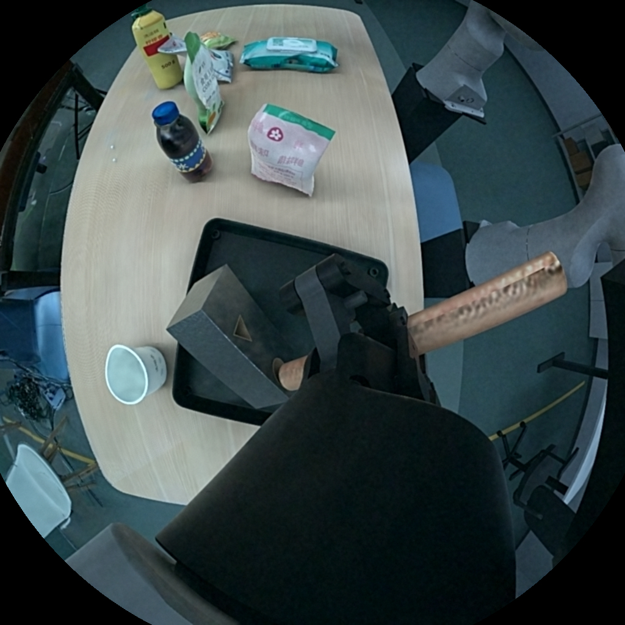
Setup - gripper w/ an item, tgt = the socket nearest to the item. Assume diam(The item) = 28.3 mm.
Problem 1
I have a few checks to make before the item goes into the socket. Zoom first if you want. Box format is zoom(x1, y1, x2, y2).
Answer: zoom(240, 340, 340, 440)
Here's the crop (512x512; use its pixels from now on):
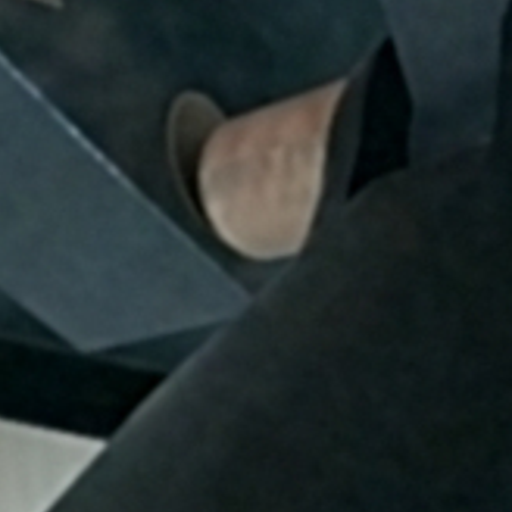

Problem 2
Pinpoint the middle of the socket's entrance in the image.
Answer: [211, 165]

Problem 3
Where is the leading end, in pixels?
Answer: [253, 188]

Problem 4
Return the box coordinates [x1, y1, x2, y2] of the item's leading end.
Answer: [195, 118, 306, 259]

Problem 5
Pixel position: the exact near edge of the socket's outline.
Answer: [179, 174]

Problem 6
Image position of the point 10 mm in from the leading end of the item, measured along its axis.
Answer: [287, 178]

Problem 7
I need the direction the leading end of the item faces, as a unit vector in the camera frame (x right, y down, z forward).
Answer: [-0.71, 0.37, 0.59]

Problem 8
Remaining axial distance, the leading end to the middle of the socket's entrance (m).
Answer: 0.015 m

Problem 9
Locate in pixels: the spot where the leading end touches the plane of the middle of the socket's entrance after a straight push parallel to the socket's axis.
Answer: [188, 208]

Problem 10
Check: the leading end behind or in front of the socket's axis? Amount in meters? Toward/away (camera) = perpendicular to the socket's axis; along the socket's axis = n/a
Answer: 0.015 m in front

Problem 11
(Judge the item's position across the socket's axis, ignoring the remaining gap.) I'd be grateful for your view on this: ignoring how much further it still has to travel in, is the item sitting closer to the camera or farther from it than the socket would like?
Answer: closer

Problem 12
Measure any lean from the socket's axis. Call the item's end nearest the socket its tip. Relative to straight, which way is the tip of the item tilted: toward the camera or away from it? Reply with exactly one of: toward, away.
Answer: away

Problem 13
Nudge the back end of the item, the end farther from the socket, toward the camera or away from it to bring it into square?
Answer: Away from it

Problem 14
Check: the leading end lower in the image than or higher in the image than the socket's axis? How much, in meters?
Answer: 0.007 m lower

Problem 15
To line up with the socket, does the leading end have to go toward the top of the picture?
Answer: yes
